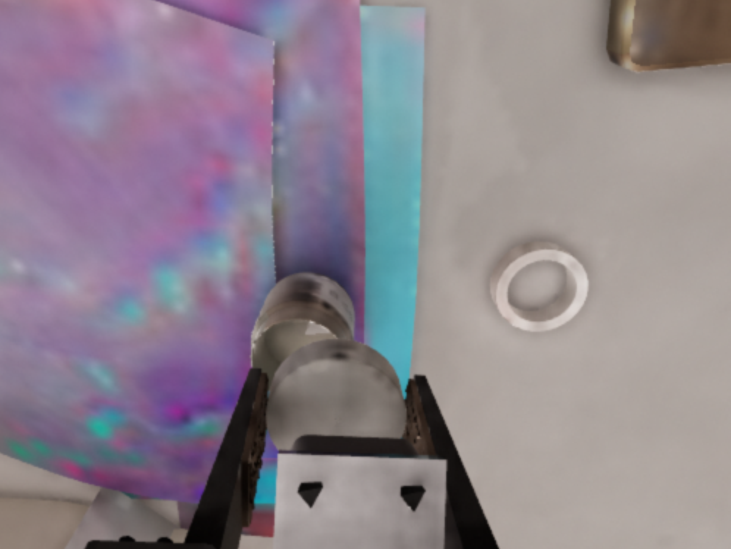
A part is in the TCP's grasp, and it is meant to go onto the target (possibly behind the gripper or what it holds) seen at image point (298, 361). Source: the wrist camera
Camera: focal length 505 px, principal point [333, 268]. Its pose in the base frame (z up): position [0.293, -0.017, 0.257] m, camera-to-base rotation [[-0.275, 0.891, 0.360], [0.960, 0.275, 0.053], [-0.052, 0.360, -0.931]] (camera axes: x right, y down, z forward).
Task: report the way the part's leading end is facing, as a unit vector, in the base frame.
[0.04, -0.05, -1.00]
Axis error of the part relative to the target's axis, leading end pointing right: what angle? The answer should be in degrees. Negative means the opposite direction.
-3.3
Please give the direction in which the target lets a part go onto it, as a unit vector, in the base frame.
[0.00, 0.00, -1.00]
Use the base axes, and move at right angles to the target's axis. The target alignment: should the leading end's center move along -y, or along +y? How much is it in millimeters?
-y, 15.4 mm
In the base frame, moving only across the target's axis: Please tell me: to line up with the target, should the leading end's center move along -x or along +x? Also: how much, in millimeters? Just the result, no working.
+x, 15.4 mm
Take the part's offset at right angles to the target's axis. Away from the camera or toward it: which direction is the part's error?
Toward the camera.
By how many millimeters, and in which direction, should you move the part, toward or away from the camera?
13.2 mm away from the camera
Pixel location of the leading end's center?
[335, 395]
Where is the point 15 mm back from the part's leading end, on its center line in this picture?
[336, 420]
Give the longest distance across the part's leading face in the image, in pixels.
131 px
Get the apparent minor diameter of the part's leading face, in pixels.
111 px
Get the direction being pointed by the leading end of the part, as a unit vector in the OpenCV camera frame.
[-0.01, -0.34, 0.94]
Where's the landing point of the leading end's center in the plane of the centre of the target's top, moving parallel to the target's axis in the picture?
[339, 342]
